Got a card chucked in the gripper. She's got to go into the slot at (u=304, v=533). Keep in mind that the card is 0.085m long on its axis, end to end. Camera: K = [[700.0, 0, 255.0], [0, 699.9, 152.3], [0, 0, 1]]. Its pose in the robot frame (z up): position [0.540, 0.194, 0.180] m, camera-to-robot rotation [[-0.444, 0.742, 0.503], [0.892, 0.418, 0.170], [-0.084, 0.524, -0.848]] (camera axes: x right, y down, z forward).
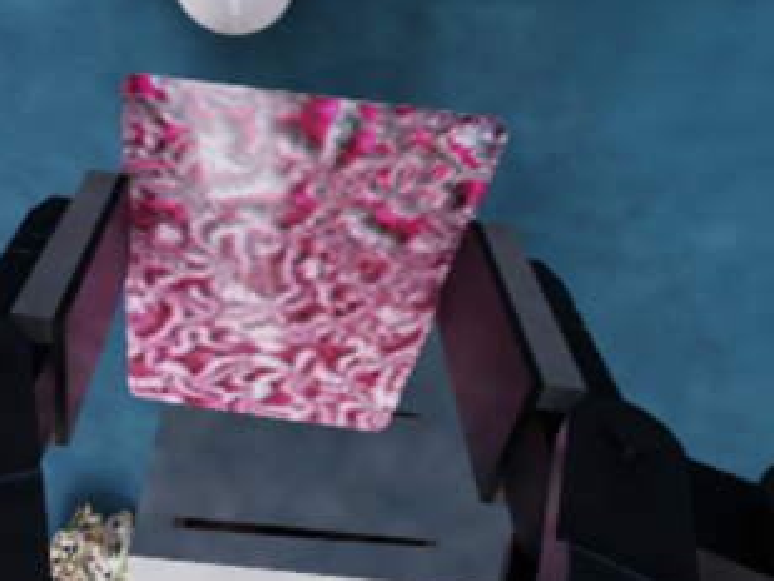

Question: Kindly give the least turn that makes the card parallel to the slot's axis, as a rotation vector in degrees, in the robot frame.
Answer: [3, -7, 6]
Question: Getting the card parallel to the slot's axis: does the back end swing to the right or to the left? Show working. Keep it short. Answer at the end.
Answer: Leading end at (256, 413)
50 mm back along its center line: (286, 261)
If it were straight, that would be at (261, 233)
The difference has a component of 27.3 px to the right
At about 5.62 px/mm, that's 27.3 / 5.62 = 4.9 mm
Its back end leans asin(4.9 / 50) = 6° that way, so its leading end points to the left
Answer: Left
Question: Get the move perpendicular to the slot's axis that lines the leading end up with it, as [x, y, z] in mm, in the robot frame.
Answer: [-5.4, 11.3, 6.1]
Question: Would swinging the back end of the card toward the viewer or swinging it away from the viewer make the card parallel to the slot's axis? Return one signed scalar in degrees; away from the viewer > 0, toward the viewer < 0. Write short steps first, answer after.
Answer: Leading end at (256, 413)
50 mm back along its center line: (286, 261)
If it were straight, that would be at (261, 233)
The difference has a component of 22.5 px toward the viewer
At about 3.61 px/mm, that's 22.5 / 3.61 = 6.2 mm
Its back end leans asin(6.2 / 50) = 7° that way, so its leading end points away from the viewer
Answer: 7
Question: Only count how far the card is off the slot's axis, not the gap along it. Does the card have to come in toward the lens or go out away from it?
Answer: in
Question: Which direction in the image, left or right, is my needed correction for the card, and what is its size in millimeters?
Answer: Right, 12.5 mm
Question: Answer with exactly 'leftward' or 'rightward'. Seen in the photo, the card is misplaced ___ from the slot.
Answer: leftward
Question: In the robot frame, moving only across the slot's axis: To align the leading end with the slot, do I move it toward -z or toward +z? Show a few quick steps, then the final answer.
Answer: Move to the right ≈ 12.5 mm, along [-0.43, 0.90, 0.00]
Move away from the viewer ≈ -6.0 mm, along [0.00, 0.00, -1.00]
z: 12.5 × 0.0 + -6.0 × -1.0 = 6.0 mm
Answer: +z
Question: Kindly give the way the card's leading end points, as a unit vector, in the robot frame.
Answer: [0.93, 0.34, -0.13]
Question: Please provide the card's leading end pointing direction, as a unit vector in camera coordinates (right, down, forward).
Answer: [-0.10, 0.77, 0.63]
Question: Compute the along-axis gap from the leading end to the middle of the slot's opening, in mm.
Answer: 34.1 mm
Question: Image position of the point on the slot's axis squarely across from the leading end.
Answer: (313, 442)
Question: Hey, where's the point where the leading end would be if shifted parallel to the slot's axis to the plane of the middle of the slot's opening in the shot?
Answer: (253, 504)
